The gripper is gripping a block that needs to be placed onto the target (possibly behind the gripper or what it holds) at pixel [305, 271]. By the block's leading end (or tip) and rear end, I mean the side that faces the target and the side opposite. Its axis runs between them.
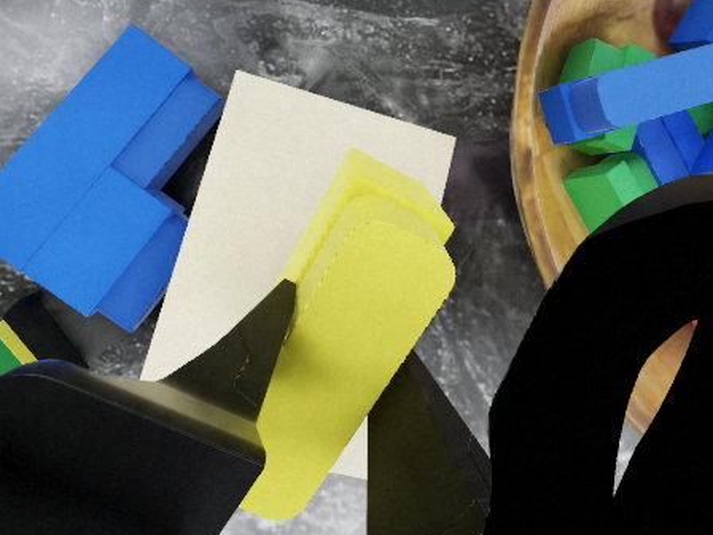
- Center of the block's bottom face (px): [328, 272]
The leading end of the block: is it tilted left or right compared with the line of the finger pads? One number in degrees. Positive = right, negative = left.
1
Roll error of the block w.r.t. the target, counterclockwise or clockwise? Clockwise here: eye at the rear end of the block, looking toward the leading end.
Clockwise
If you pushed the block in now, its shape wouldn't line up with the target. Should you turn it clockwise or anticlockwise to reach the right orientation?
Turn it anticlockwise.
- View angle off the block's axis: 29 degrees
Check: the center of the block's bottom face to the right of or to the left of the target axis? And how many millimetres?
Right, 7 mm
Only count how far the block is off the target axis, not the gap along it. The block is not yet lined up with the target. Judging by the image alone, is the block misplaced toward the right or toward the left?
Toward the right
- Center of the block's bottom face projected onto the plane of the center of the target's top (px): [319, 261]
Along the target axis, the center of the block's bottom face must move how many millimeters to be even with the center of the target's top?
Unclear from nearly end-on: roughly 14 to 34 mm. A look from the side would help.
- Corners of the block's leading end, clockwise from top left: [351, 146], [427, 186], [308, 380], [239, 348]
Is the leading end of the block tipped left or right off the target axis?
Right
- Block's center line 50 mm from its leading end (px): [322, 364]
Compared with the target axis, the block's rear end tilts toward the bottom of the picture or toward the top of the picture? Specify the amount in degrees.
Down, 19 degrees
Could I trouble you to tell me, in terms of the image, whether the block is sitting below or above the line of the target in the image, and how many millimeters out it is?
Above, 4 mm
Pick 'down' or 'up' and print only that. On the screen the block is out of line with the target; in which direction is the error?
up
